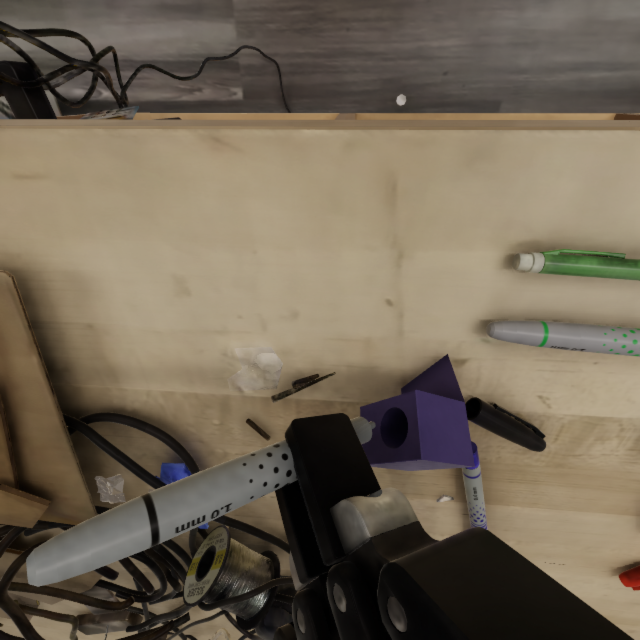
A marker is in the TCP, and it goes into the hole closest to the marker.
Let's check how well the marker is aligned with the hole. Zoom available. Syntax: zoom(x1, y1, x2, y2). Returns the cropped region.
zoom(330, 390, 430, 490)
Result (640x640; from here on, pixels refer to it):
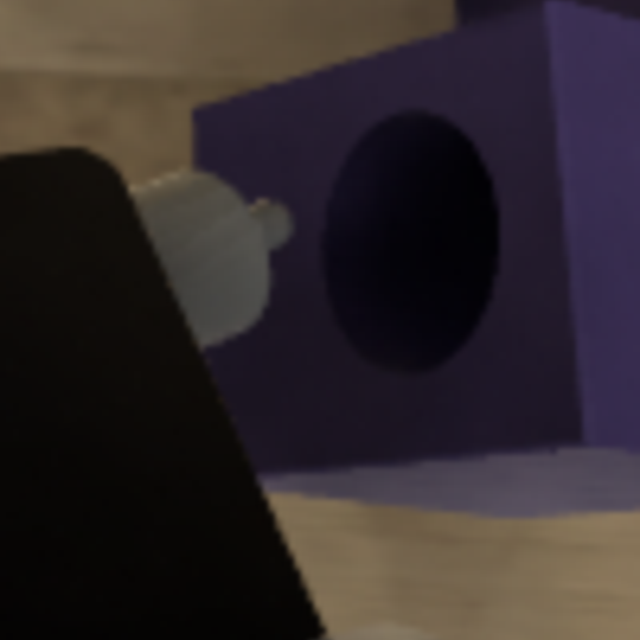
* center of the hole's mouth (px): (406, 240)
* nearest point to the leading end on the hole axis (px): (297, 220)
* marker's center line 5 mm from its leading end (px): (227, 242)
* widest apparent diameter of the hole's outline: 265 px
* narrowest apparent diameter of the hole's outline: 176 px

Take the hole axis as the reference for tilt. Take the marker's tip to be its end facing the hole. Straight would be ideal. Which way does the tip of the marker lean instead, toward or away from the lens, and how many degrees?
Away from the lens, 9°

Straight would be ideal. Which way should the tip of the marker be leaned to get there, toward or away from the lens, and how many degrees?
Toward the lens, 9°
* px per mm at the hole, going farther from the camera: 11.2
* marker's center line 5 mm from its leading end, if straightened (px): (219, 206)

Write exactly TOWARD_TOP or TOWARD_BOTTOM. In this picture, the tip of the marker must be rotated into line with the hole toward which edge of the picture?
TOWARD_BOTTOM

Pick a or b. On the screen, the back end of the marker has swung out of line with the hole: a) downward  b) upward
a
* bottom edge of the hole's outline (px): (391, 373)
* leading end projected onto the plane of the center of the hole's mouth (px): (393, 238)

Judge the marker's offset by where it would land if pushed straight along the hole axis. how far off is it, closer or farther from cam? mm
farther, 1.3 mm

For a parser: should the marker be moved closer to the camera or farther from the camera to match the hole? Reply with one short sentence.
It should be moved closer to the camera.
